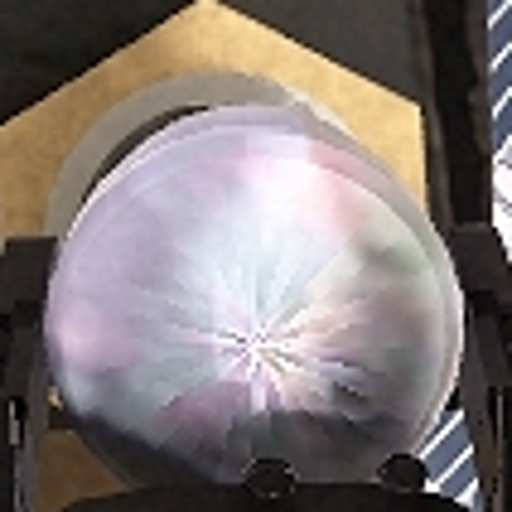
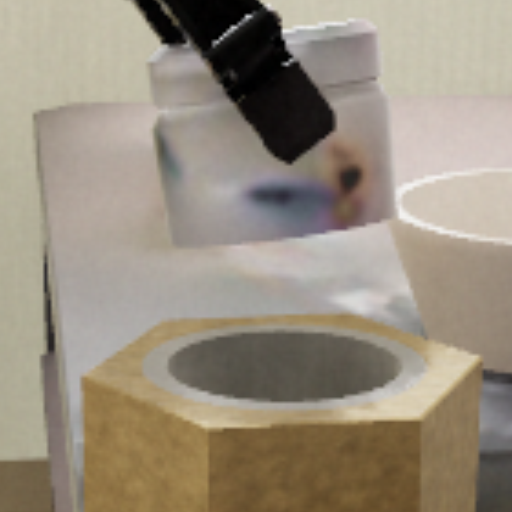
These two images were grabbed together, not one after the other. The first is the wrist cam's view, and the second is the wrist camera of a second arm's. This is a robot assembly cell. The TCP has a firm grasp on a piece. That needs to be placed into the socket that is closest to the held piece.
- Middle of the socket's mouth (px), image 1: (221, 245)
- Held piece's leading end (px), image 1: (250, 265)
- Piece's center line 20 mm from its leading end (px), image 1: (252, 292)
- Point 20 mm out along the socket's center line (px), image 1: (238, 255)
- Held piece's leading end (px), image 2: (284, 229)
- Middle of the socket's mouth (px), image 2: (284, 365)
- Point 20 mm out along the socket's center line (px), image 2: (284, 291)
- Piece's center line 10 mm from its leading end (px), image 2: (279, 190)
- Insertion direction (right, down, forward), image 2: [0.00, 0.91, 0.41]
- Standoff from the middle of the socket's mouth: 36.6 mm
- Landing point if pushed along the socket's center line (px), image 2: (282, 364)
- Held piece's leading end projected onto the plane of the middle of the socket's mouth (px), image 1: (218, 247)

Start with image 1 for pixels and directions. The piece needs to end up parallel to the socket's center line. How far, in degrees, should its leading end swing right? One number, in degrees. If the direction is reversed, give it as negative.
-10.2

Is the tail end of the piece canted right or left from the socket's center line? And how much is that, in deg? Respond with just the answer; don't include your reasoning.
10.2° left

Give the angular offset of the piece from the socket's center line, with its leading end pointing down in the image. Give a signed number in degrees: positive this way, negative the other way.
-6.6
